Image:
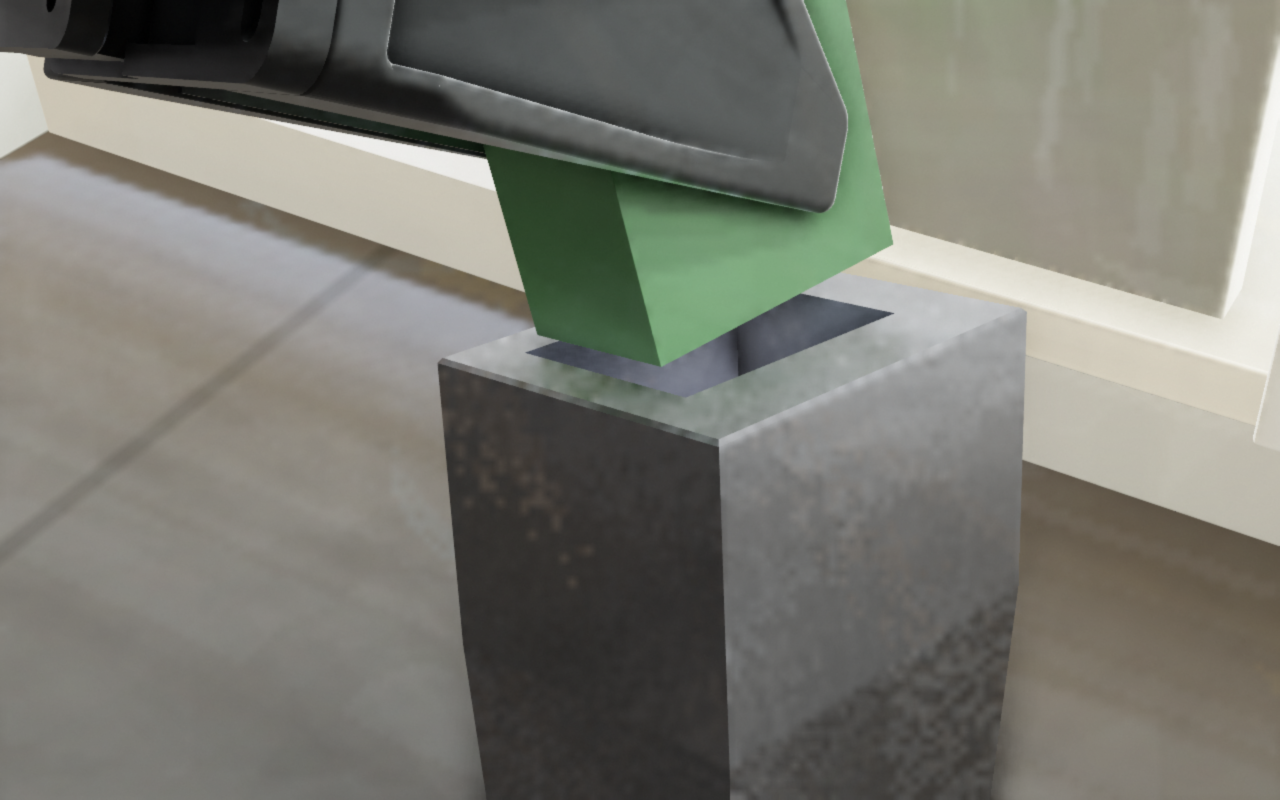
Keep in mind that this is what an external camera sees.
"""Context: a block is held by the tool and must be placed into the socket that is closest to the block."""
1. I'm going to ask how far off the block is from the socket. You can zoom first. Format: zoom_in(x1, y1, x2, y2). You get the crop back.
zoom_in(400, 0, 1180, 780)
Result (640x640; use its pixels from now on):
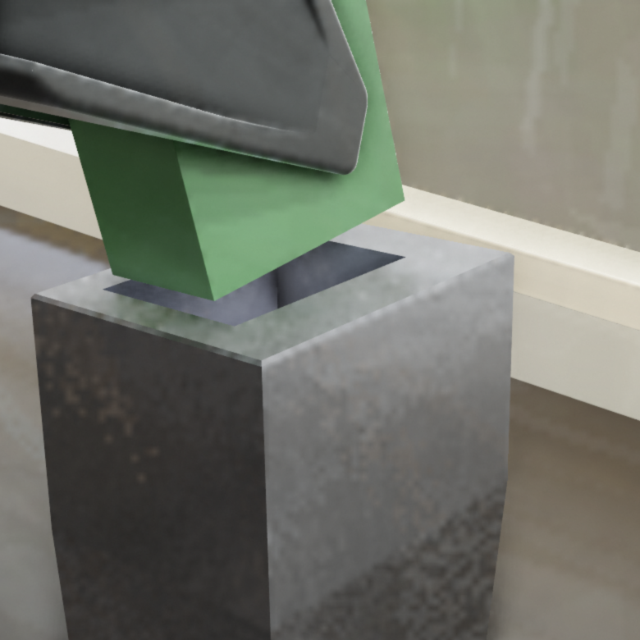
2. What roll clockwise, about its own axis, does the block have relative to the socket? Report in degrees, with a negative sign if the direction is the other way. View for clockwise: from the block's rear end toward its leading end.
+8.4
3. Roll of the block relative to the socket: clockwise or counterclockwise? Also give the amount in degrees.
clockwise, 8.4 degrees
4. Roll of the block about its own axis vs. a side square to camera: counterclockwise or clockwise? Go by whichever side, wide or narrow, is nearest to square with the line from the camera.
counterclockwise
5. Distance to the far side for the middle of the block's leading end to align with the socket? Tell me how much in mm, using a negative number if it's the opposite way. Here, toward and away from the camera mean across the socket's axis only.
+0.1
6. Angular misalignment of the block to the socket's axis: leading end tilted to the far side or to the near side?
far side
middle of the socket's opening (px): [257, 272]
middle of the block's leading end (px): [258, 237]
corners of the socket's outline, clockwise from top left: [102, 289], [275, 229], [406, 257], [234, 326]
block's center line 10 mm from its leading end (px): [243, 176]
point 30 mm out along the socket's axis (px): [250, 79]
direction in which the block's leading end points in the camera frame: [0.24, 0.90, 0.38]
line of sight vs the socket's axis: 72.3 degrees
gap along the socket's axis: 5.6 mm
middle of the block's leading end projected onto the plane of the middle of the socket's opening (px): [259, 272]
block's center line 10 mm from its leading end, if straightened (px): [256, 174]
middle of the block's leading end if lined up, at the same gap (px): [255, 237]
